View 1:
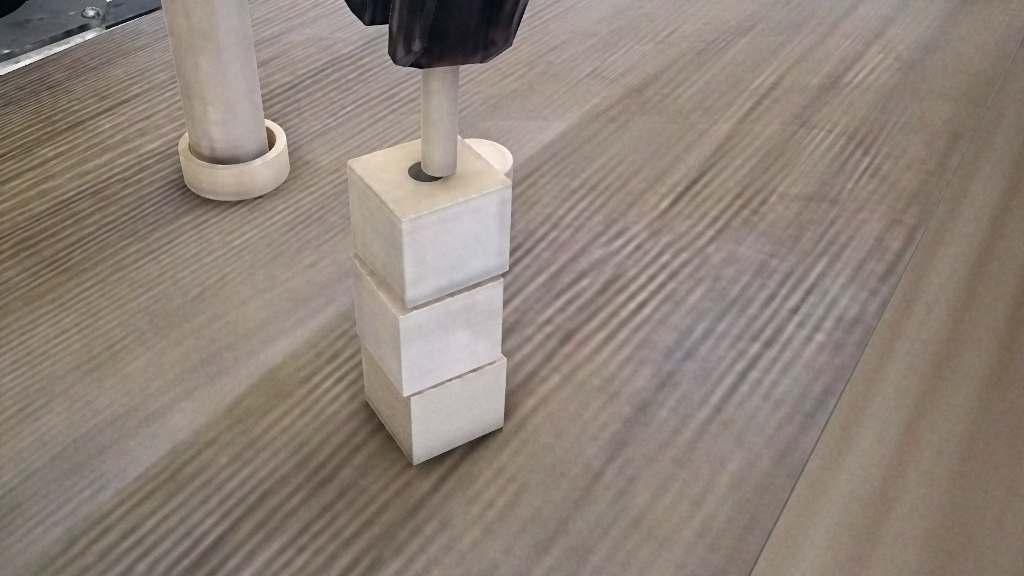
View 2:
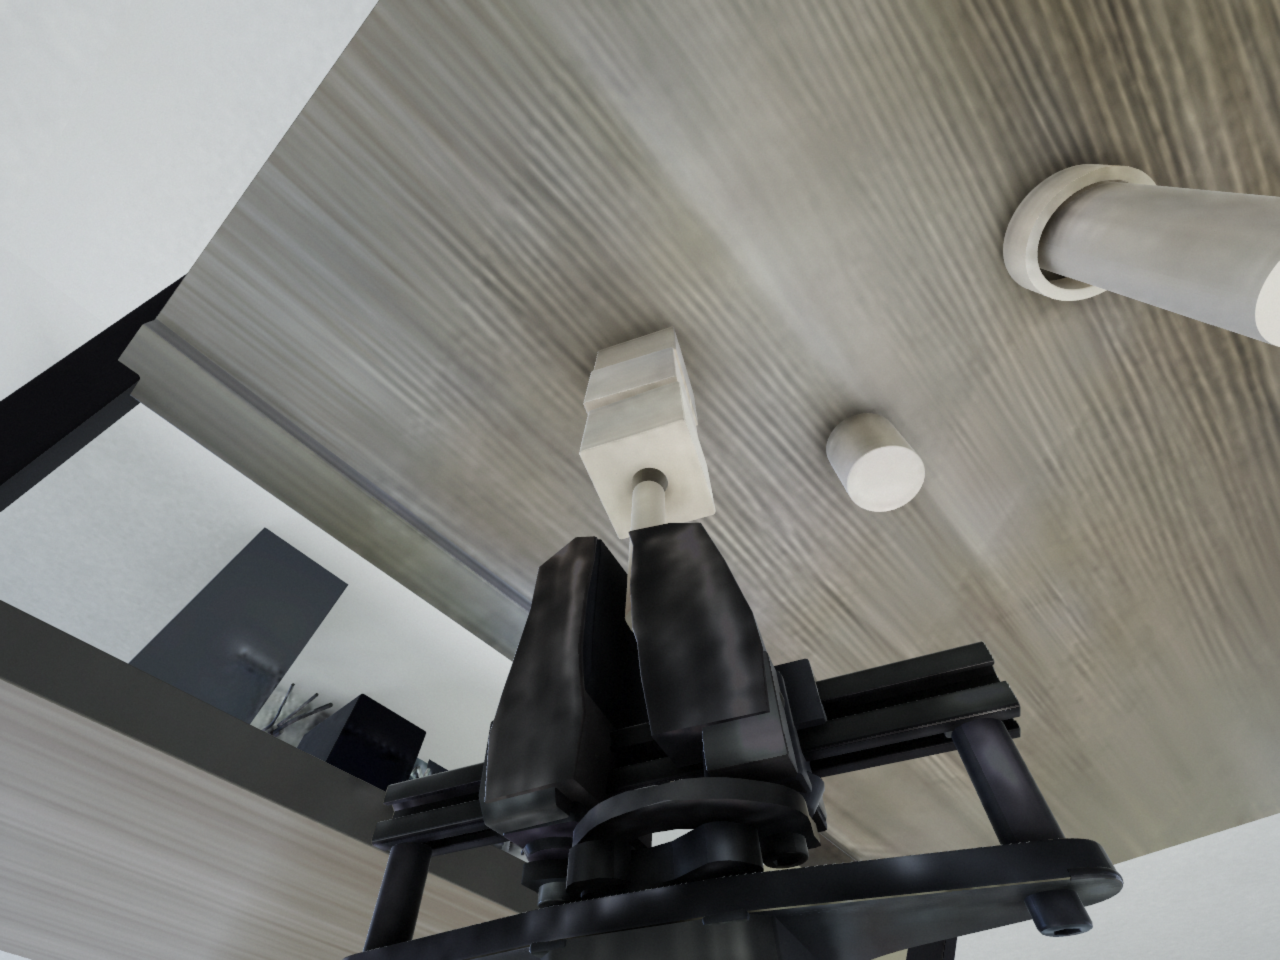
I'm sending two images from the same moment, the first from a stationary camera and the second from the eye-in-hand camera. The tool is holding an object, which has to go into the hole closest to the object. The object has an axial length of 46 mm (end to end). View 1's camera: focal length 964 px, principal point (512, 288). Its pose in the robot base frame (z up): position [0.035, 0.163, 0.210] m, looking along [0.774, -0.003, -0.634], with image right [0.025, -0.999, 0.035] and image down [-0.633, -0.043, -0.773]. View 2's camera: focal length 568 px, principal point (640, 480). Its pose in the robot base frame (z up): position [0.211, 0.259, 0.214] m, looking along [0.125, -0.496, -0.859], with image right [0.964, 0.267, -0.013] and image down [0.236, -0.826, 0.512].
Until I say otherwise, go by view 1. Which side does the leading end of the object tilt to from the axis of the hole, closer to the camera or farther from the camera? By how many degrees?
0°
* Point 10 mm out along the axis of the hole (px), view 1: (426, 134)
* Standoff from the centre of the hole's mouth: 0.7 mm
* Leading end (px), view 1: (439, 167)
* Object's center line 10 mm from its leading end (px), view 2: (648, 515)
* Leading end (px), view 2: (648, 493)
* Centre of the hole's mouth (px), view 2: (649, 483)
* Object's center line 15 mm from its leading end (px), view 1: (439, 113)
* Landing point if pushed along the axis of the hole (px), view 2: (648, 492)
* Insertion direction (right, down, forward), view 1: [-0.04, 0.77, 0.63]
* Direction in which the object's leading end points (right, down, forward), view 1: [-0.06, 0.77, 0.64]

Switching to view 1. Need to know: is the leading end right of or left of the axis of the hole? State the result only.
Right
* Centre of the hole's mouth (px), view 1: (427, 170)
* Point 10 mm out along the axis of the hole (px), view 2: (649, 503)
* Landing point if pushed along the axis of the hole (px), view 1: (439, 170)
